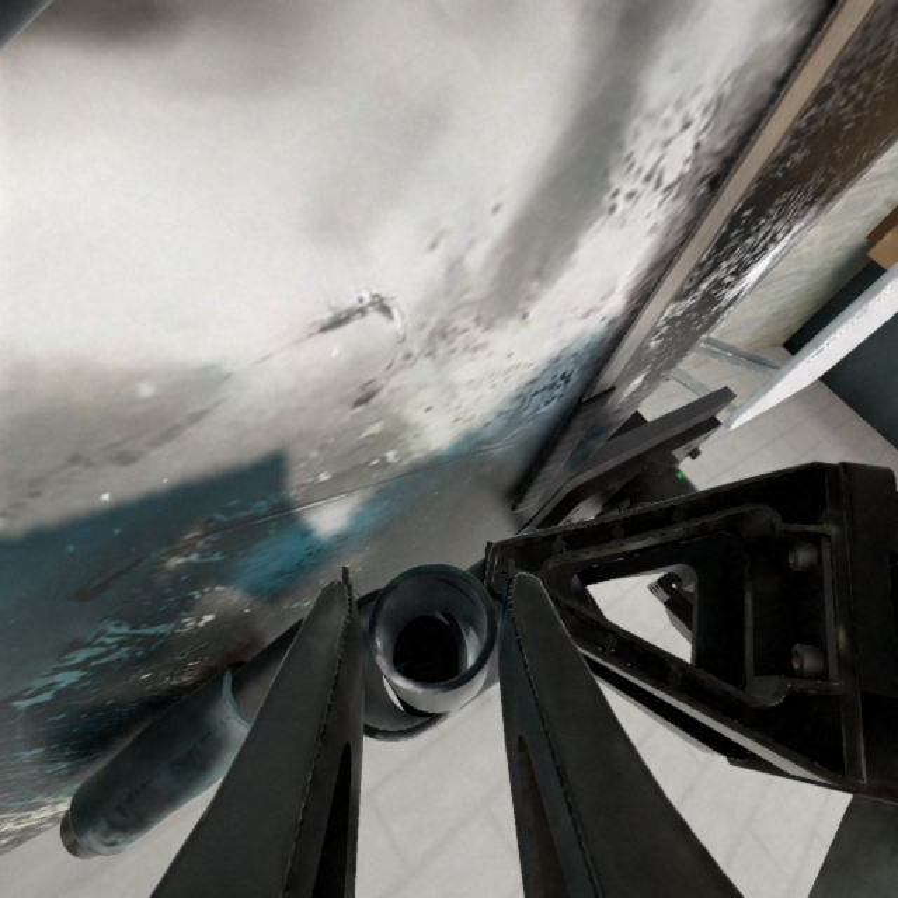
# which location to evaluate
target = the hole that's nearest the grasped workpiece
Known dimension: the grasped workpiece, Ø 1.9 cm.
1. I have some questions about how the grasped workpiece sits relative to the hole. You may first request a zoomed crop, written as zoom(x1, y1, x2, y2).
zoom(180, 460, 550, 830)
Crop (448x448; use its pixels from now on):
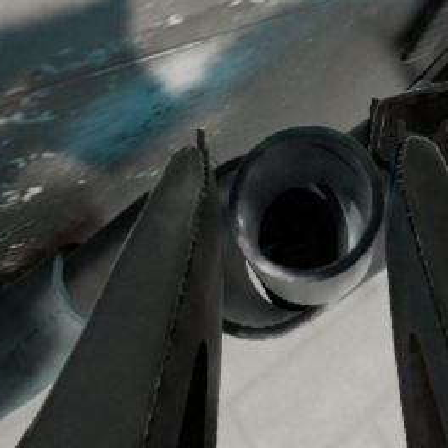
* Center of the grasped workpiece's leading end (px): (311, 237)
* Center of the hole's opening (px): (260, 241)
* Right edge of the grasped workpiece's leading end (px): (374, 237)
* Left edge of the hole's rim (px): (183, 241)
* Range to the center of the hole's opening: 11.7 cm
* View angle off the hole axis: 9.7°
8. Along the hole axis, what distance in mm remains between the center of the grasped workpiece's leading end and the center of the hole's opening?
Can't tell exactly from nearly end-on: about 0 to 13 mm. A look from the side would settle it.
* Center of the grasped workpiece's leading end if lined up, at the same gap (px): (256, 240)
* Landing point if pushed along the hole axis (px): (313, 238)
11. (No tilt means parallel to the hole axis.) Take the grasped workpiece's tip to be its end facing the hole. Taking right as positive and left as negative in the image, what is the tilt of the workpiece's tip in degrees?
-3.4°
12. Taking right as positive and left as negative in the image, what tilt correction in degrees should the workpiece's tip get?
3.4°
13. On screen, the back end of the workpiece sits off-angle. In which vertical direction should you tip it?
Down
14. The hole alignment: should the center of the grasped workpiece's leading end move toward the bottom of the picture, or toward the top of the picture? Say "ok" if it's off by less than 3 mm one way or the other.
ok
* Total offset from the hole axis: 8 mm
